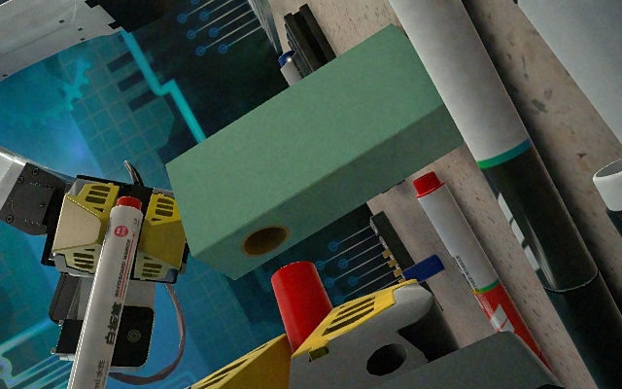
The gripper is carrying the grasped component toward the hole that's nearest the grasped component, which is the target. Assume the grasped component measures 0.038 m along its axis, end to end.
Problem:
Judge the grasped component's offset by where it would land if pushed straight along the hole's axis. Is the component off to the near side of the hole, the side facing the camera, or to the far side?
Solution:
near
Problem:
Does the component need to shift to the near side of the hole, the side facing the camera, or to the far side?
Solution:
far
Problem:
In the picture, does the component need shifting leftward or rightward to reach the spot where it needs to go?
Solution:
It needs shifting leftward.
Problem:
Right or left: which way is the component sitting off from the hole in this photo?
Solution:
right
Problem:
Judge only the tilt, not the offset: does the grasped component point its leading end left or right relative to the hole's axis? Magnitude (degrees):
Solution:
Right, 4°
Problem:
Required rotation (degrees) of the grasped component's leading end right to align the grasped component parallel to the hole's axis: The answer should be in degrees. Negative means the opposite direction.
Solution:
-4
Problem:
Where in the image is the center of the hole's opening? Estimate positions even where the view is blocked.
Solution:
(265, 241)
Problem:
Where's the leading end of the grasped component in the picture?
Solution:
(293, 273)
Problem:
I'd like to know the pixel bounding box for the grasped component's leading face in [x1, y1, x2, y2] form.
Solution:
[271, 260, 314, 285]
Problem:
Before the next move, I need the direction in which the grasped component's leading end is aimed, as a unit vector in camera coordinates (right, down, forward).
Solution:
[-0.33, -0.75, 0.57]
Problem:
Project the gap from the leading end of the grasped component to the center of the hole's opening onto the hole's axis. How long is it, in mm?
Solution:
21.3 mm
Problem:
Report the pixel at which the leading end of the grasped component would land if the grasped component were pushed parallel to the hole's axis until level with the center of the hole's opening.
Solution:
(271, 224)
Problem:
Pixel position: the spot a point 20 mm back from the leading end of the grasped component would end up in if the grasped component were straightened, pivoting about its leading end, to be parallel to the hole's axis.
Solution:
(317, 328)
